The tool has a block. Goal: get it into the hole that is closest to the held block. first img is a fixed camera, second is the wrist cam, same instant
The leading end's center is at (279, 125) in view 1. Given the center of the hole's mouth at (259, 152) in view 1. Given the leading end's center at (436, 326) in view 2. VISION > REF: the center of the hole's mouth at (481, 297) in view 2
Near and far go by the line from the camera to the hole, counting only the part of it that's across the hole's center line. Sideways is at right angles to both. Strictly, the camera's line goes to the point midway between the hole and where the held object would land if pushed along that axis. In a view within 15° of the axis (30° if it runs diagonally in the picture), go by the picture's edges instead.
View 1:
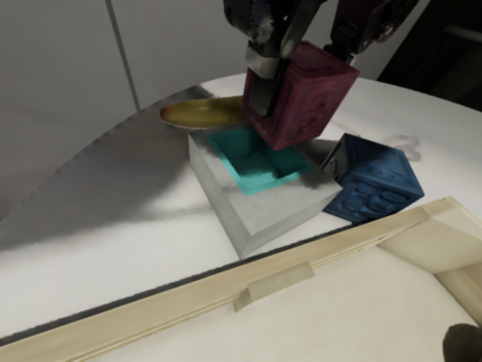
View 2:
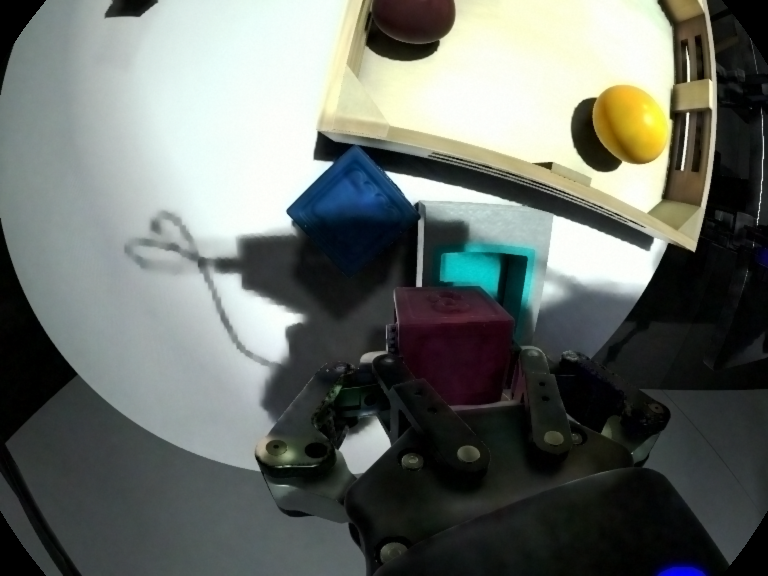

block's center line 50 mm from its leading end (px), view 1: (303, 61)
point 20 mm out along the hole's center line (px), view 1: (266, 131)
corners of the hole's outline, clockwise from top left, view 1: (212, 137), (266, 126), (308, 167), (249, 190)
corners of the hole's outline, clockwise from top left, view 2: (441, 250), (528, 253), (514, 336), (435, 337)
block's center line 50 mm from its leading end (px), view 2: (454, 370)
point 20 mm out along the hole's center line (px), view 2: (491, 310)
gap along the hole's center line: 10 mm
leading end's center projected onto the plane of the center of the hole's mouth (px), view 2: (434, 320)
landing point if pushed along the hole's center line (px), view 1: (276, 134)
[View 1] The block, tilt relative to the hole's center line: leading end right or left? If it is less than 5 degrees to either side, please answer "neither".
neither
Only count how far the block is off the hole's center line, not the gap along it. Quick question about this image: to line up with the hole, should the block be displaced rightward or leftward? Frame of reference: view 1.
It should be displaced leftward.
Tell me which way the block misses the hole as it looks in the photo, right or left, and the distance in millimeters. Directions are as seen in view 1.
Right, 8 millimeters
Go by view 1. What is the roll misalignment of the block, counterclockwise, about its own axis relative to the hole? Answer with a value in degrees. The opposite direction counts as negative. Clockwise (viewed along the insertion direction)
1
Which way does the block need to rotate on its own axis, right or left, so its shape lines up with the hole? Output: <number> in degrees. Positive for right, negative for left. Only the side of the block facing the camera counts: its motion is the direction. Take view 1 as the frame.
-1
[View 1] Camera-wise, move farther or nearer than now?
Nearer
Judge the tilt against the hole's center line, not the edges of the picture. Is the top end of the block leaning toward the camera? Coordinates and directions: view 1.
Yes
